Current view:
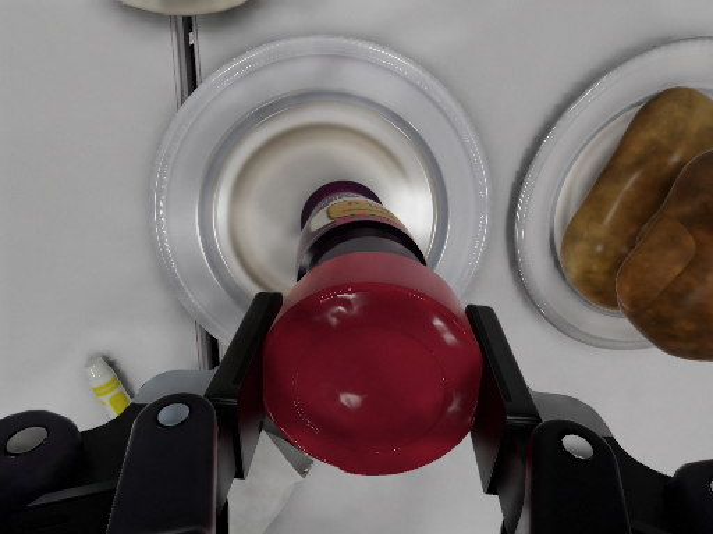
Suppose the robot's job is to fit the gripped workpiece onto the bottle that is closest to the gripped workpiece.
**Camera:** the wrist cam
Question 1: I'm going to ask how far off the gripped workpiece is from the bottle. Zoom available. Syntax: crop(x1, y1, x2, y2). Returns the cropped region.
crop(190, 180, 520, 510)
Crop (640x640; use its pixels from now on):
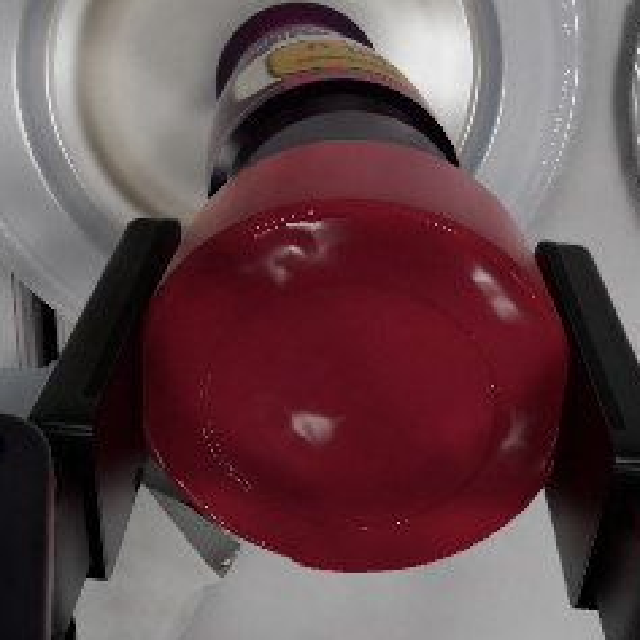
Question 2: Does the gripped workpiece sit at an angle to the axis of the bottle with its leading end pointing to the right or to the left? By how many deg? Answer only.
right, 9°
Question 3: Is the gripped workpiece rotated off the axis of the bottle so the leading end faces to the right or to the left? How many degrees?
right, 9°
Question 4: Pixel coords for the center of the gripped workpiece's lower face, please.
(353, 313)
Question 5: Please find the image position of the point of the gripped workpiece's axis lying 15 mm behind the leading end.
(350, 379)
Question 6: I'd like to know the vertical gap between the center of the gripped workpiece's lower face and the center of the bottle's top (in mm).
32.3 mm
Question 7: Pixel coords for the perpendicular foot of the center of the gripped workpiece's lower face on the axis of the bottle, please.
(376, 324)
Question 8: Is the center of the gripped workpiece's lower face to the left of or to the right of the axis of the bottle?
left
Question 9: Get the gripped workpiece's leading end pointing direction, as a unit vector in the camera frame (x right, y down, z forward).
[0.06, -0.35, 0.94]
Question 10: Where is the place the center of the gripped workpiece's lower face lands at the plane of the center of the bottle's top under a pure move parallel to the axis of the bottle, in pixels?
(327, 219)
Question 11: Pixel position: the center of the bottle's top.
(345, 228)
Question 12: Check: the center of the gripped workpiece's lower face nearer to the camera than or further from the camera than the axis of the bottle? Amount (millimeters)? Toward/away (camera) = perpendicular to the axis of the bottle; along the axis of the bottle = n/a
nearer, 2.6 mm
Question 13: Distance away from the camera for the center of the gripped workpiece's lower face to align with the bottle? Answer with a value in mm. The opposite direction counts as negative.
2.6
